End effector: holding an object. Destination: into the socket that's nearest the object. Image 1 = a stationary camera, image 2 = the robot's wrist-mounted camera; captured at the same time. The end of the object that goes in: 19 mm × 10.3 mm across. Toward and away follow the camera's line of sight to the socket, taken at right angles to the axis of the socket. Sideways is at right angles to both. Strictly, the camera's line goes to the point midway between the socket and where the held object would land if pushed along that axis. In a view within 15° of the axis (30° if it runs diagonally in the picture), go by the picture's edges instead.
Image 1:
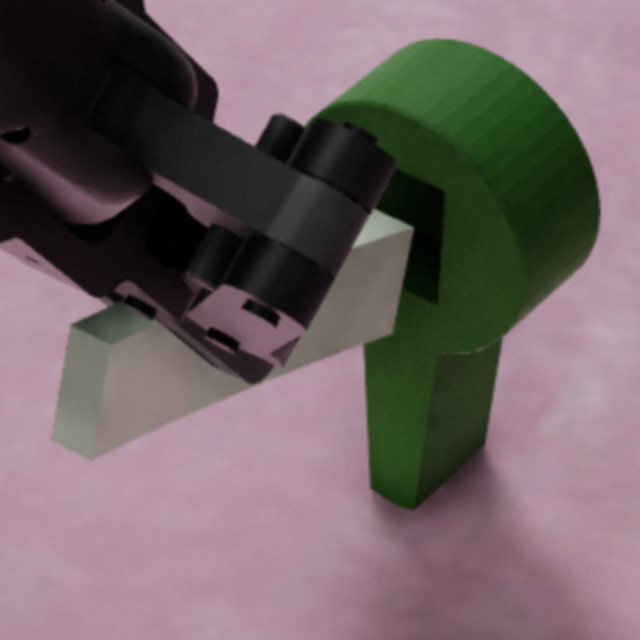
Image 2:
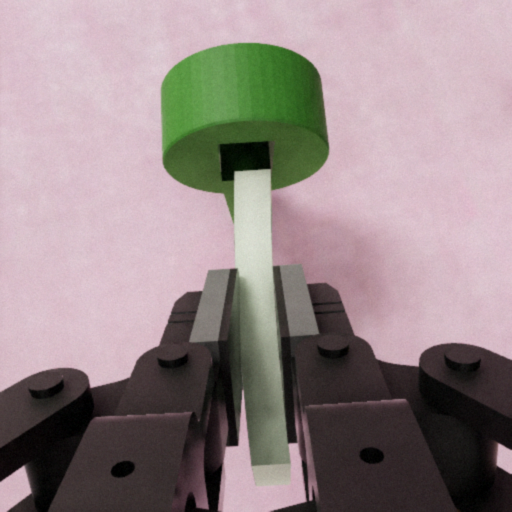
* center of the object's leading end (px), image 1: (378, 269)
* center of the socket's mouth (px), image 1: (403, 230)
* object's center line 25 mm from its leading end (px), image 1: (286, 307)
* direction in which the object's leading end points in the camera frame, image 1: [0.59, -0.24, 0.77]
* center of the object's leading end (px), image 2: (254, 193)
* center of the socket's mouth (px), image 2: (246, 162)
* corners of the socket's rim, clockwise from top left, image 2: (217, 144), (274, 140), (271, 178), (221, 181)
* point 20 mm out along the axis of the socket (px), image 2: (251, 229)
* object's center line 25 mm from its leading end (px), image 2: (258, 267)
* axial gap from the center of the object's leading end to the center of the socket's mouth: 8.8 mm
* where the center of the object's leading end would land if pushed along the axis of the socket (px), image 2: (251, 164)
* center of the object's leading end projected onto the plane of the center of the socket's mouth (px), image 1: (410, 242)
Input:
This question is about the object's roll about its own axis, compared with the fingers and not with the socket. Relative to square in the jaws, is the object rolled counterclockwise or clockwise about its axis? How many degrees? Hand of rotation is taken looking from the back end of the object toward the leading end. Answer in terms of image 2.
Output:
1° clockwise
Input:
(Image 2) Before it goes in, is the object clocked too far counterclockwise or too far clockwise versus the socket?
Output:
counterclockwise
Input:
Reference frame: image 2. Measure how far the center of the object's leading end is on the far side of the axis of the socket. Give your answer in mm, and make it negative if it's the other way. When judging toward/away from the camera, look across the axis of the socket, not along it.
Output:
+1.7
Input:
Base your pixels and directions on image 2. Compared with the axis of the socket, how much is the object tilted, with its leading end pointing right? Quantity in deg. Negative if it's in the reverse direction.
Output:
+1
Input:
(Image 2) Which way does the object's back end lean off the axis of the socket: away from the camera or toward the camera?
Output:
toward
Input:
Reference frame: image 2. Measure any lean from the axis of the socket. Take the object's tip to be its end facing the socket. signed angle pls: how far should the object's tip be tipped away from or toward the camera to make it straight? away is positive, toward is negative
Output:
-18°
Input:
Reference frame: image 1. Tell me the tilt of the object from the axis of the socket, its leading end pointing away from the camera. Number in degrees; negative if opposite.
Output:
+14
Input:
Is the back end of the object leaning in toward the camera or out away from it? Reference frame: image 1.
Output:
toward
